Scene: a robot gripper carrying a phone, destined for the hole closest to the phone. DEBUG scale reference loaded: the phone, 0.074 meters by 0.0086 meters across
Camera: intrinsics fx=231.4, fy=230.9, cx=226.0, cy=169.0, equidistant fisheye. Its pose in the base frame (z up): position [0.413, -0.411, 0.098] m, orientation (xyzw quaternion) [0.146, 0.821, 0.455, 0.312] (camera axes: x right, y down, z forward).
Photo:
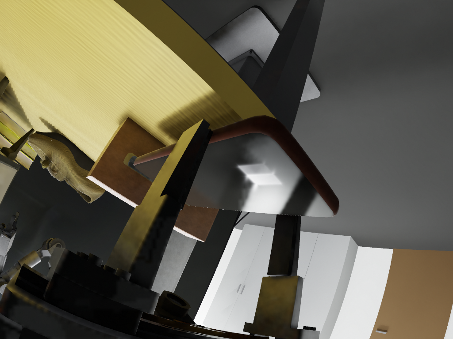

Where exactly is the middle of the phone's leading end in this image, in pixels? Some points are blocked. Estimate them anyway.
[163, 183]
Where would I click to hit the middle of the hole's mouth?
[160, 180]
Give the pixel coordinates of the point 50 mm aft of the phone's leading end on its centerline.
[189, 182]
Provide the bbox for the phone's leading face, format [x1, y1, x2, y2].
[133, 160, 190, 204]
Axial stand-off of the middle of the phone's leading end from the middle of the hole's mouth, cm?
Can't tell exactly at this size: about 0.00 to 2.40 cm. A closer look would settle it.
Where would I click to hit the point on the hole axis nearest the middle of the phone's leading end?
[166, 180]
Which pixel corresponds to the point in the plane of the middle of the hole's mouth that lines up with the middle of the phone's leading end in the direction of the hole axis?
[158, 183]
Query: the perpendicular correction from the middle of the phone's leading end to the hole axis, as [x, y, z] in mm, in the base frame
[-0.2, 1.2, -4.1]
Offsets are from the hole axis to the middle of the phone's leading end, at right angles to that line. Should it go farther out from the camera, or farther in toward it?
Farther out from the camera, 3.3 mm.
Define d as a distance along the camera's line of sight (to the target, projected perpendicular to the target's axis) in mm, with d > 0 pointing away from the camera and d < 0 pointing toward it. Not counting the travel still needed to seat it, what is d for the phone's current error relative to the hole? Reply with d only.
-3.3
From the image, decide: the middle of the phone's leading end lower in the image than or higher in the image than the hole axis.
lower
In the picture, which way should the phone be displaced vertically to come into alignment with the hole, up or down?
Up
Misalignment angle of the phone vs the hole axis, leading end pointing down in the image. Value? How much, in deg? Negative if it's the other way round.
0
